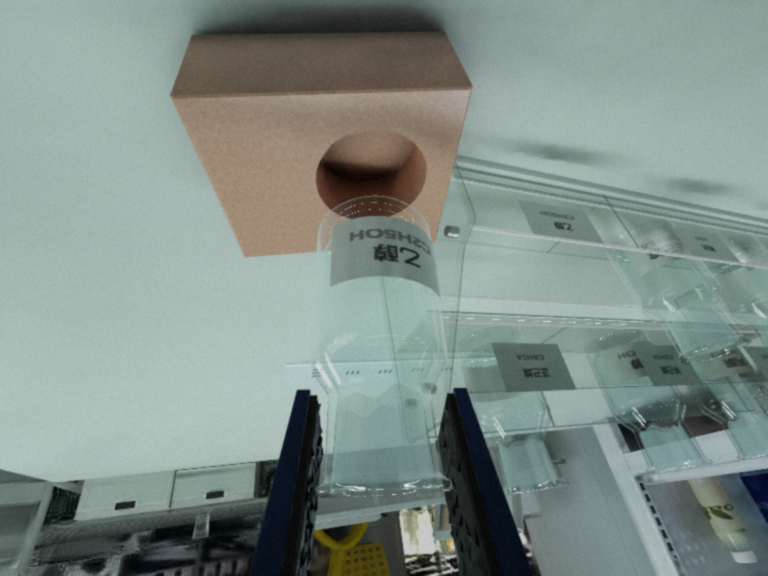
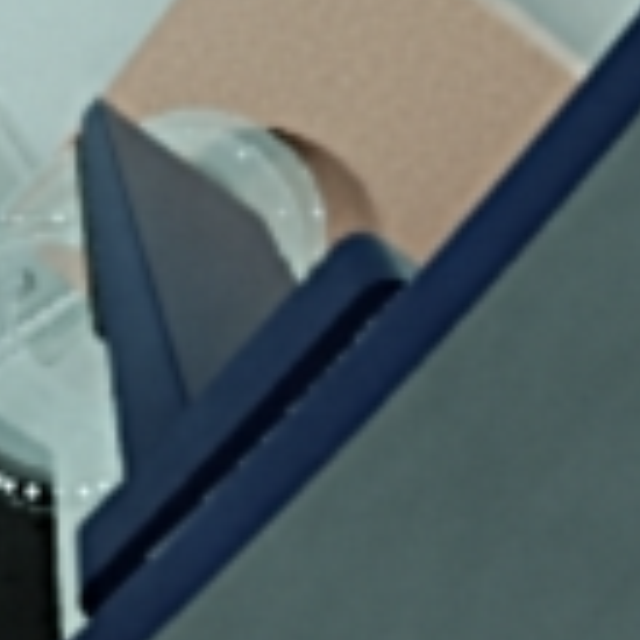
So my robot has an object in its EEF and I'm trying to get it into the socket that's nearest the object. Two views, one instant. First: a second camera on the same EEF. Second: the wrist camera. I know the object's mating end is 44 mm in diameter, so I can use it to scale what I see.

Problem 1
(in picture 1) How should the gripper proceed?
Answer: Tilt the object's tail end 5° to the right, pivoting on its leading end. Move the object 2.6 mm to the right and 9.5 mm toward the viewer. Then guide it straight in.
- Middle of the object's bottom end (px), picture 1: (373, 235)
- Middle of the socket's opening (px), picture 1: (371, 181)
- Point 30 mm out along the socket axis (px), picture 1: (381, 236)
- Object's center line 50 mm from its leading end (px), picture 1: (378, 354)
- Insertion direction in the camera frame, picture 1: [-0.13, -0.83, 0.54]
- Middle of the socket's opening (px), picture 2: (265, 245)
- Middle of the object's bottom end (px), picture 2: (204, 232)
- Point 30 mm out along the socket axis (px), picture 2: (229, 289)
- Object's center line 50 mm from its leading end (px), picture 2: (130, 291)
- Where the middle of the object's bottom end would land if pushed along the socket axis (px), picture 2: (230, 207)
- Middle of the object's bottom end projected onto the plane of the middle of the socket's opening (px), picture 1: (368, 199)
